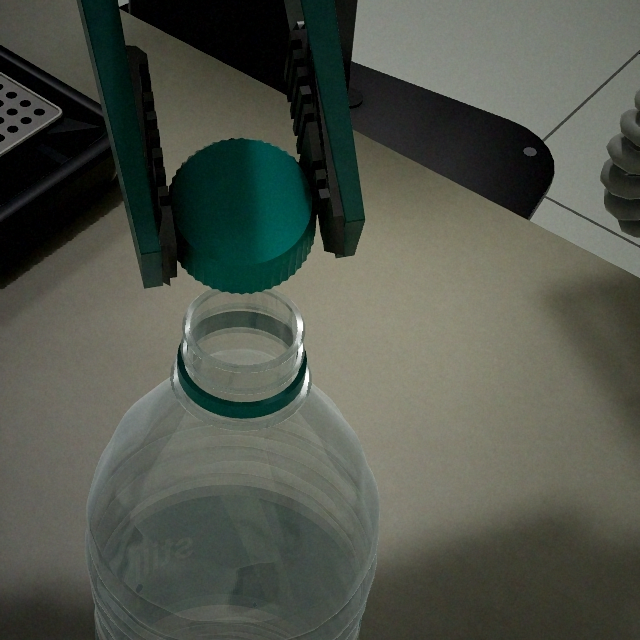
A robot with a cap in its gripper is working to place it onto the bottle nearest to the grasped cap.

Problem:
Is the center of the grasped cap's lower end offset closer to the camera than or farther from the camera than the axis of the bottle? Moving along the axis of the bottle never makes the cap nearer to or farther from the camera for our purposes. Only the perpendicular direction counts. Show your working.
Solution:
Leading end at (241, 226), bottle at (244, 323)
Gap along the axis ≈ 27.9 mm
Pushed straight on, it lands at (236, 315)
Its miss has a component of 7.7 px farther from the camera
Scale that way ≈ 3.2 px/mm
Offset = 7.7 / 3.2 = 2.4 mm
Final answer: farther

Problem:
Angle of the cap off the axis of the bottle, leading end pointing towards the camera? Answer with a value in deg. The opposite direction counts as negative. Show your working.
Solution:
If it were straight, the cap would be seen about 47° from end-on
It's seen about 26° from end-on
Its upper end leans 47 - 26 = 21° closer to the camera, so its leading end points farther from the camera
Final answer: -21
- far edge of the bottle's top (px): (246, 279)
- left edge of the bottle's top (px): (181, 320)
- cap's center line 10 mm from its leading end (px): (241, 205)
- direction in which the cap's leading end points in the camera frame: [-0.06, 0.38, 0.92]
